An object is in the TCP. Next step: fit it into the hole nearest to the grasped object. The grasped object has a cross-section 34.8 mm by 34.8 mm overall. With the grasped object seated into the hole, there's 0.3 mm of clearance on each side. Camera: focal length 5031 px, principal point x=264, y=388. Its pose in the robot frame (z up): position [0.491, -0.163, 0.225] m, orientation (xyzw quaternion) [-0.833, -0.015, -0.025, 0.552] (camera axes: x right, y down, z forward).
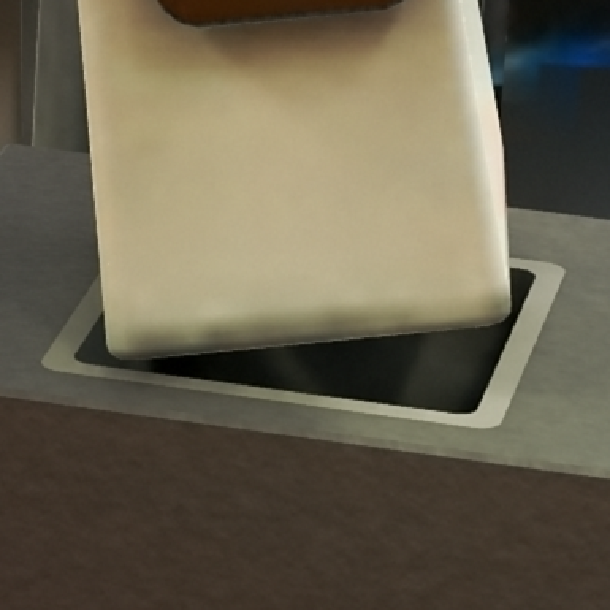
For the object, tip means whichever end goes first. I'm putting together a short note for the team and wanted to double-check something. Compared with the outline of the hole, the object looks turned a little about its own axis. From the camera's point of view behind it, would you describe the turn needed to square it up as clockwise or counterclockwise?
Clockwise

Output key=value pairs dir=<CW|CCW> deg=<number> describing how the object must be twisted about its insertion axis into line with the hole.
dir=CW deg=10

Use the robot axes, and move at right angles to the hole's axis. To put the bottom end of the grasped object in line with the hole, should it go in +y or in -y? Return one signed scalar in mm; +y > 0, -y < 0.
0
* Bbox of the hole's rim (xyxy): [69, 222, 538, 416]
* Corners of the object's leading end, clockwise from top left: x=126, y=193, x=504, y=156, x=512, y=328, x=107, y=367

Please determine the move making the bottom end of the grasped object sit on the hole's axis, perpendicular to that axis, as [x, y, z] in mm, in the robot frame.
[0.2, -0.4, 0.0]
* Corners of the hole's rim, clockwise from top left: x=160, y=222, x=538, y=270, x=474, y=416, x=69, y=361

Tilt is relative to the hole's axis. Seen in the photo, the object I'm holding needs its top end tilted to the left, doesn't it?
No

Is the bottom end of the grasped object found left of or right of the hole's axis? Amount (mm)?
0 mm

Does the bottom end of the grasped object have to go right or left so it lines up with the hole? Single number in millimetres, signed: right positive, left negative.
0
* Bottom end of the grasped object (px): x=312, y=258
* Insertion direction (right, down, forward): [-0.06, 0.92, 0.39]
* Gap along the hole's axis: 5 mm
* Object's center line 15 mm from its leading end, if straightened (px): x=323, y=98
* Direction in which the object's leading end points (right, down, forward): [0.12, 0.88, 0.46]

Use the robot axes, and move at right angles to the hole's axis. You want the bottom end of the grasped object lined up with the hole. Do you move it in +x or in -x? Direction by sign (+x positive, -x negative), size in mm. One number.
0
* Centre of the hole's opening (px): x=311, y=315
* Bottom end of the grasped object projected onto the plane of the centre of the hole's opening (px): x=308, y=313
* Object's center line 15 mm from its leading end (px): x=292, y=104

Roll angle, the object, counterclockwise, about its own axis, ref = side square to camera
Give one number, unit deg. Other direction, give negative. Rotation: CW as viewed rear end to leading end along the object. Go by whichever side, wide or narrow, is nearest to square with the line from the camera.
-4

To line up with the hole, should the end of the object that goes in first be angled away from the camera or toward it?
toward

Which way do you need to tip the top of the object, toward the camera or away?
away

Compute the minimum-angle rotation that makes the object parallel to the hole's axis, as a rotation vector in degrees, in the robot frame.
[-4, 10, 0]
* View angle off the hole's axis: 68°
